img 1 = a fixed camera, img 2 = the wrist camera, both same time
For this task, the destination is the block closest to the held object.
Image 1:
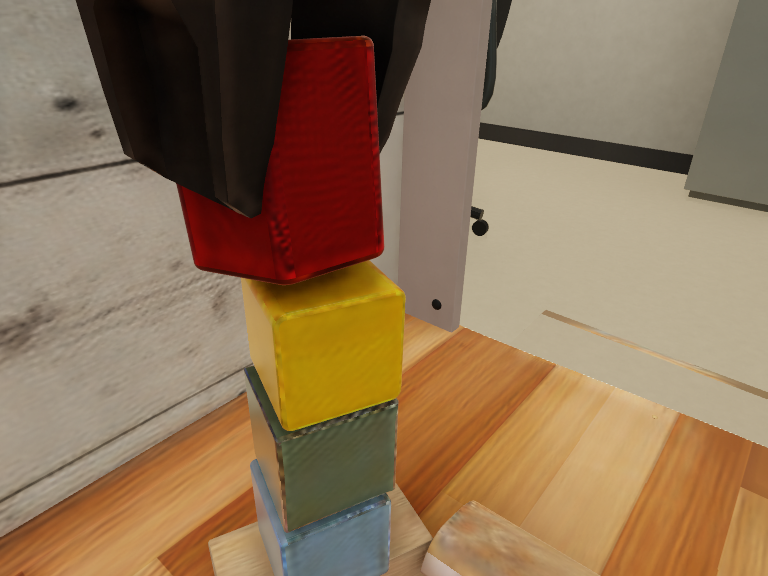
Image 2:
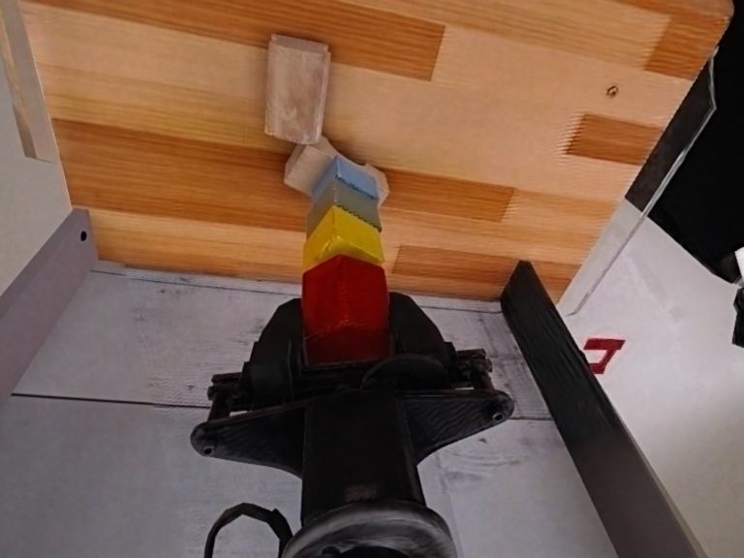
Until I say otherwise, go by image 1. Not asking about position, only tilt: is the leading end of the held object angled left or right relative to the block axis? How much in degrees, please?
right, 4°
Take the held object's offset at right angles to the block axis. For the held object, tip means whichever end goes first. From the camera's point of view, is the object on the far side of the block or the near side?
The far side
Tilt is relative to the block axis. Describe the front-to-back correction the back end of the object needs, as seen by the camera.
Leaning toward the camera
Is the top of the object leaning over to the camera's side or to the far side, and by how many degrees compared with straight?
To the far side, 3 degrees.
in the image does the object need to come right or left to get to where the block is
right
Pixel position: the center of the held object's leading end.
(295, 246)
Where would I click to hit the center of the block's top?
(318, 272)
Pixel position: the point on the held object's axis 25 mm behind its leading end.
(279, 129)
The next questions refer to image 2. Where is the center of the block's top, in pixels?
(343, 270)
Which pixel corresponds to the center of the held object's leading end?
(344, 286)
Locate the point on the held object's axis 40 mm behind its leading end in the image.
(349, 355)
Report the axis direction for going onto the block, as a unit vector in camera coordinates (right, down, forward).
[-0.10, -0.62, 0.78]
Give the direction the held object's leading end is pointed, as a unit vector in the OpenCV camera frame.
[-0.10, -0.68, 0.72]
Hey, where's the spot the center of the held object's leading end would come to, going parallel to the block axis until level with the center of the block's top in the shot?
(344, 280)
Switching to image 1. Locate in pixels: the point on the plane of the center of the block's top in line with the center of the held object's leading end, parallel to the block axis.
(296, 266)
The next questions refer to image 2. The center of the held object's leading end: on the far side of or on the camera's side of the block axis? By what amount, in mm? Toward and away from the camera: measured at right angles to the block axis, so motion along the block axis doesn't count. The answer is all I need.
far side, 6 mm
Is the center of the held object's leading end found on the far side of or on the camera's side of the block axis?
far side
